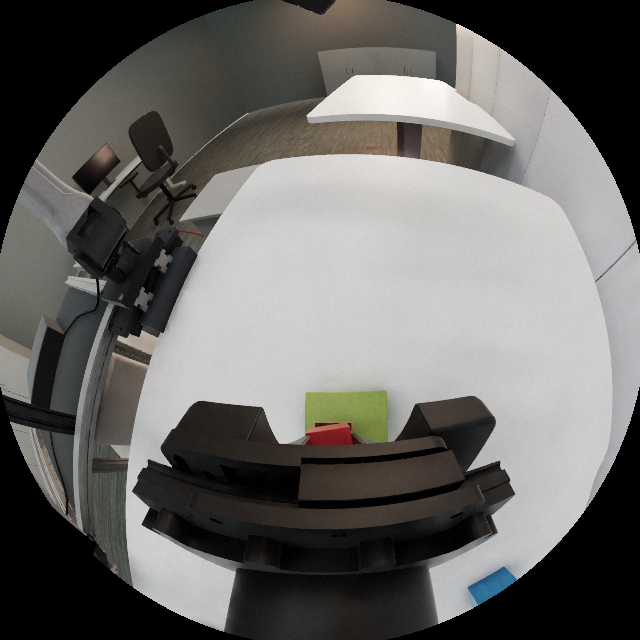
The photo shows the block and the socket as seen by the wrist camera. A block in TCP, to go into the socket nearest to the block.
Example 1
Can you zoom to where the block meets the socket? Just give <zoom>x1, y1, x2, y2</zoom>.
<zoom>280, 400, 380, 500</zoom>
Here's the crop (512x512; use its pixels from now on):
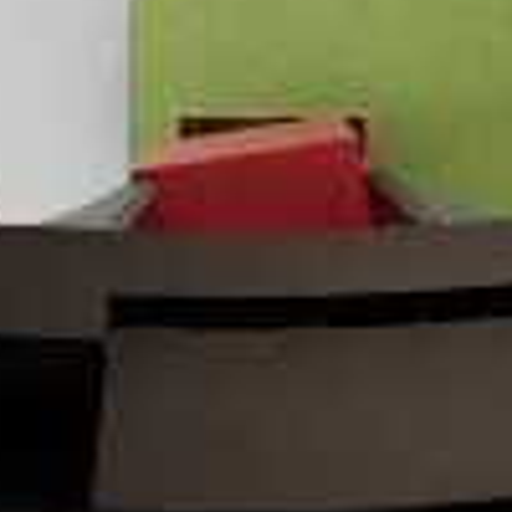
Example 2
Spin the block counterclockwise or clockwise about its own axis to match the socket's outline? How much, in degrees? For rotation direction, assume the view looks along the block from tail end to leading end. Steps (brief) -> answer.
Across its leading end, its midline runs from (164, 237) to (356, 207)
Matched to the socket, that would run from (163, 222) to (357, 222)
So it's rolled about 10° counterclockwise
Final answer: Clockwise, 10 deg
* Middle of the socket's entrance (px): (269, 212)
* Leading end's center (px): (260, 223)
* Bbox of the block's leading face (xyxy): [148, 112, 371, 328]
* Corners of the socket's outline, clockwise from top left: (177, 116), (365, 117), (364, 306), (174, 300)
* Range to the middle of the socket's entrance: 18.9 cm
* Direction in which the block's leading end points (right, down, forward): [0.05, 0.34, 0.94]
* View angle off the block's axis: 12 deg
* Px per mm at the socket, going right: 6.4
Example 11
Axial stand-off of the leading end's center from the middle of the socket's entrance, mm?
Hard to tell when looking along the axis: about 0 to 17 mm. A look from the side would help.
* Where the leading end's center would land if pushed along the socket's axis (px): (270, 214)
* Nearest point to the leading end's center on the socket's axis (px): (259, 222)
